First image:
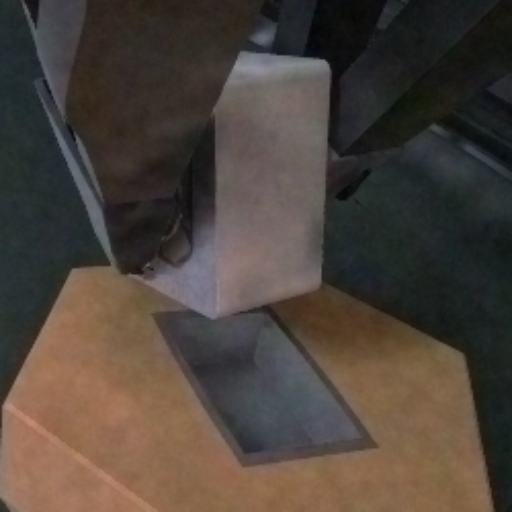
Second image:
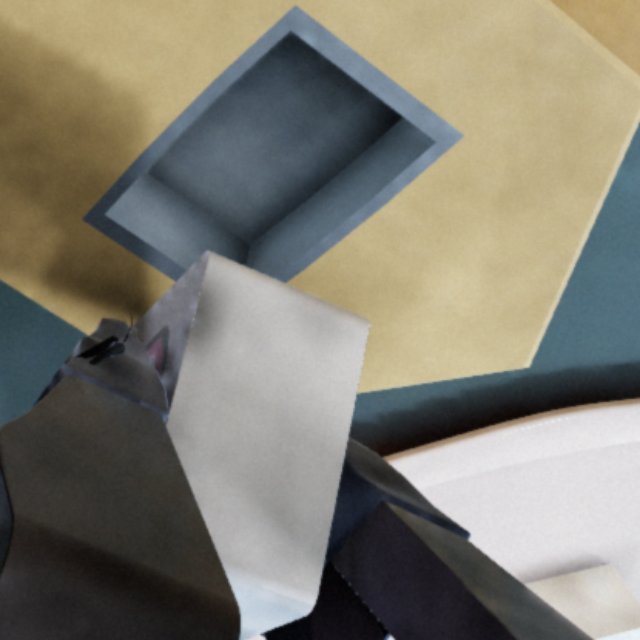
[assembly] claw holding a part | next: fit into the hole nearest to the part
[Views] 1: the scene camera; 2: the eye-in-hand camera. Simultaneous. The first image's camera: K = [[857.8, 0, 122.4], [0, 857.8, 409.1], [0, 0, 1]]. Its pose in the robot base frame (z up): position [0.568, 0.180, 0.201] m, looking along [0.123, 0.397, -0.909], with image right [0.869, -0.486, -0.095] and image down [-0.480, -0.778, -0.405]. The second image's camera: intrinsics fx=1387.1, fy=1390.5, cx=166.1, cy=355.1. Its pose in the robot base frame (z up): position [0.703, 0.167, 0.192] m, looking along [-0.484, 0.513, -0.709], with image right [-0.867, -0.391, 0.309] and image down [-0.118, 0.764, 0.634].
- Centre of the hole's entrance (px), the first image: (256, 375)
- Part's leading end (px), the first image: (207, 277)
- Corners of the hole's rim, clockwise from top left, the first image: (161, 320), (268, 311), (364, 437), (241, 454)
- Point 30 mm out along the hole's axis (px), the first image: (298, 228)
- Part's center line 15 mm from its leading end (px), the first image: (206, 194)
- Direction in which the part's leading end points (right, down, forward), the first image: [0.06, 0.88, 0.47]
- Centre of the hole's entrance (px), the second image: (261, 180)
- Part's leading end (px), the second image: (228, 336)
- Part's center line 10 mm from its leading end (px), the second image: (211, 406)
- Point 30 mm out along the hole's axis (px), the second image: (224, 353)
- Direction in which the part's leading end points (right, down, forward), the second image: [0.23, -0.87, 0.44]
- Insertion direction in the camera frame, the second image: [0.18, -0.72, 0.67]
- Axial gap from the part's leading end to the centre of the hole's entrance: 1.34 cm
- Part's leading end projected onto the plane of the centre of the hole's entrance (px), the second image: (243, 264)
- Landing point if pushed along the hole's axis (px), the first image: (194, 337)

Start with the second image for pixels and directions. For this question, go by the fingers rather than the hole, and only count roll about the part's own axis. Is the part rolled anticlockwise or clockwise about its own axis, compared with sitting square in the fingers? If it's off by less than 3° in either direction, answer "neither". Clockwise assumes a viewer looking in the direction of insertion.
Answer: Anticlockwise

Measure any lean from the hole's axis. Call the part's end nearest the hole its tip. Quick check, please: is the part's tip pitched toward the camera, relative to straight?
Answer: Yes

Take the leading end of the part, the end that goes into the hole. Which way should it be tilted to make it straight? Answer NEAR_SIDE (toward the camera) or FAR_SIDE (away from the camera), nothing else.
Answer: FAR_SIDE

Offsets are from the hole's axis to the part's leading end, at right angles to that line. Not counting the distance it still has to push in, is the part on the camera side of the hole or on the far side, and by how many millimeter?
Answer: On the far side, 14.8 mm.

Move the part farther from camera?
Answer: No

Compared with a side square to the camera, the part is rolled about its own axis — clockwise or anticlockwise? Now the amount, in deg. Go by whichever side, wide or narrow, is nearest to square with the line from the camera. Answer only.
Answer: 18° clockwise

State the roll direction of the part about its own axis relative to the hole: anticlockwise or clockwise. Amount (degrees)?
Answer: 10° anticlockwise
